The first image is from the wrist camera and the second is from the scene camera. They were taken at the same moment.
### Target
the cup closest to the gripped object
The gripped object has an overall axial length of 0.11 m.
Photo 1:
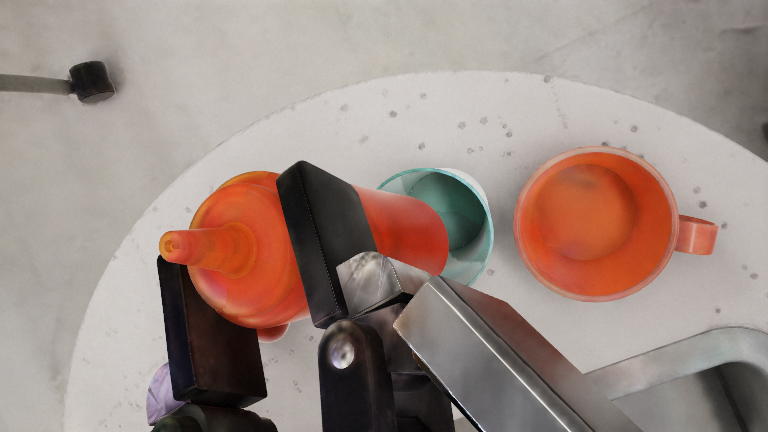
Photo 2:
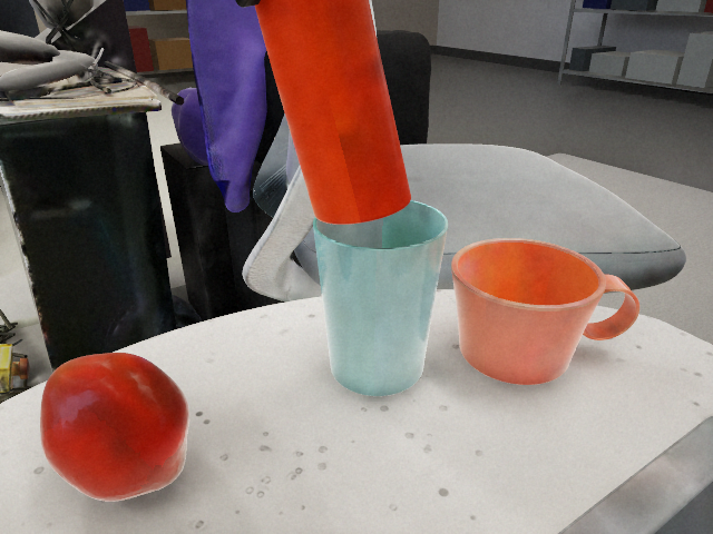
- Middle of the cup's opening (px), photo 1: (424,236)
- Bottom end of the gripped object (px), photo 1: (402,245)
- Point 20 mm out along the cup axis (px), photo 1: (414,246)
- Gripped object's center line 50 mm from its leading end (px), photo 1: (339,257)
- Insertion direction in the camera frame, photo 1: [0.21, -0.13, 0.97]
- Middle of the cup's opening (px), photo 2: (380,220)
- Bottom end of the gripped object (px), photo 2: (363,207)
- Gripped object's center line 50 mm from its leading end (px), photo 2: (335,55)
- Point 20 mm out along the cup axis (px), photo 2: (381,166)
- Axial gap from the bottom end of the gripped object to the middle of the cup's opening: 0.6 cm
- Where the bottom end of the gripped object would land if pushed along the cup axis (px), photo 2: (363,224)
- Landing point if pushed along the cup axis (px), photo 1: (405,242)

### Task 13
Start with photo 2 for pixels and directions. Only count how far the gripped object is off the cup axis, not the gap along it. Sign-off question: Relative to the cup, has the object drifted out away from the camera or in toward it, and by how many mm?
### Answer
In toward the camera, 3 mm

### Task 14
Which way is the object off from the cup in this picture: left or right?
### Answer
left

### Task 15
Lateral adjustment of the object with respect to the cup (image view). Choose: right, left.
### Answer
Right

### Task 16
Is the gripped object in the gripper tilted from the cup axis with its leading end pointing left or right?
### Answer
Right

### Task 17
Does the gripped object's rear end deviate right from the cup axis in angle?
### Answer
No

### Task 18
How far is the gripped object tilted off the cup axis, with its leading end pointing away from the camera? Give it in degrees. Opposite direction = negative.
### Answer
-4

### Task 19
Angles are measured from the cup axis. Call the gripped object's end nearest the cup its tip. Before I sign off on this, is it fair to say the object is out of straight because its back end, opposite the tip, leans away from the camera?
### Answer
Yes

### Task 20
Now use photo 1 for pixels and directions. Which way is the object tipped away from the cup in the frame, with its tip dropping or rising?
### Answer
dropping

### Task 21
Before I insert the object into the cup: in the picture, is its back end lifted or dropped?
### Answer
Lifted
